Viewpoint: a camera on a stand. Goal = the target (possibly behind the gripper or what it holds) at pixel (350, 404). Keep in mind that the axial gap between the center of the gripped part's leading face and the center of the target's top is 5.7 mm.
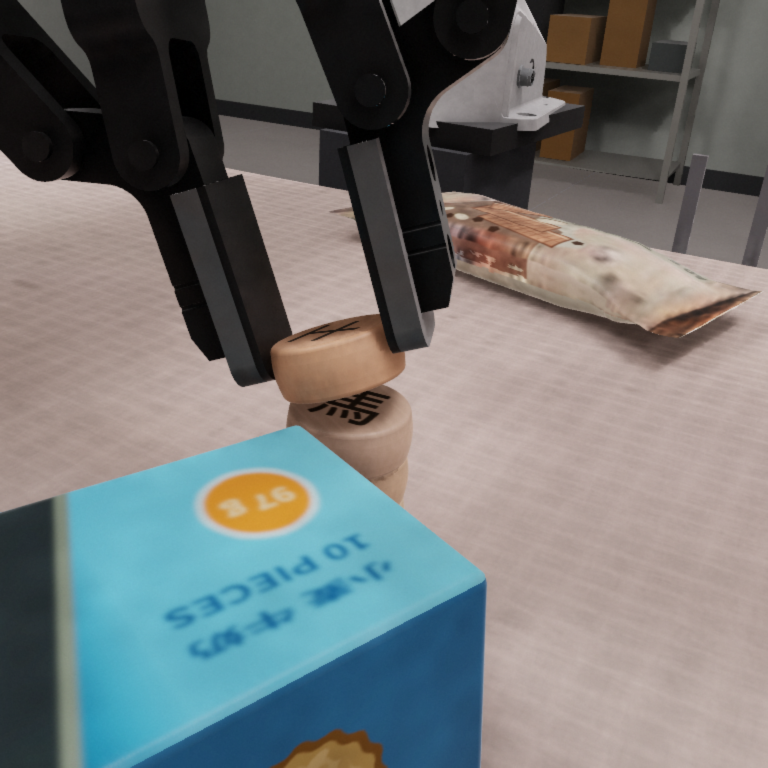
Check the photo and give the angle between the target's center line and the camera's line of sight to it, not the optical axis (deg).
62 degrees
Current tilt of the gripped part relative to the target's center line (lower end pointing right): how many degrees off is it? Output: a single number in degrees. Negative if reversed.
17
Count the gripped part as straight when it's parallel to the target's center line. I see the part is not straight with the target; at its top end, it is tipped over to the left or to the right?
It is tipped to the left.
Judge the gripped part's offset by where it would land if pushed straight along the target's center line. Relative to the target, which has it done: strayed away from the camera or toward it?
toward
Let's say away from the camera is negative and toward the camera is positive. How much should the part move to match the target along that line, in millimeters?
-2 mm
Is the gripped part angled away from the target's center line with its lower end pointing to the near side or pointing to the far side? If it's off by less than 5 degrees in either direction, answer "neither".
near side
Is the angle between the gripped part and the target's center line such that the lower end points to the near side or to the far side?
near side
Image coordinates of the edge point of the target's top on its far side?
(351, 377)
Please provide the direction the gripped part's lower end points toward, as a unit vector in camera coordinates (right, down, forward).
[0.25, 0.94, 0.23]
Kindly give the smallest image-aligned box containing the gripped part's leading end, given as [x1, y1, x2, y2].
[283, 362, 407, 405]
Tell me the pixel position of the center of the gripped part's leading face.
(345, 383)
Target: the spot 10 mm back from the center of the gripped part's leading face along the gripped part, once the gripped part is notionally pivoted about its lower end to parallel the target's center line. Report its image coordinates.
(347, 335)
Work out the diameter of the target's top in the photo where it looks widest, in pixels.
122 px
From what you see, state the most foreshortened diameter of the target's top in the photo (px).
58 px
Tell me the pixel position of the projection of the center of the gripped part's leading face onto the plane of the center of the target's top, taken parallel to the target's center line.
(344, 409)
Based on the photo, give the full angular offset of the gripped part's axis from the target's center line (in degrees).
21 degrees
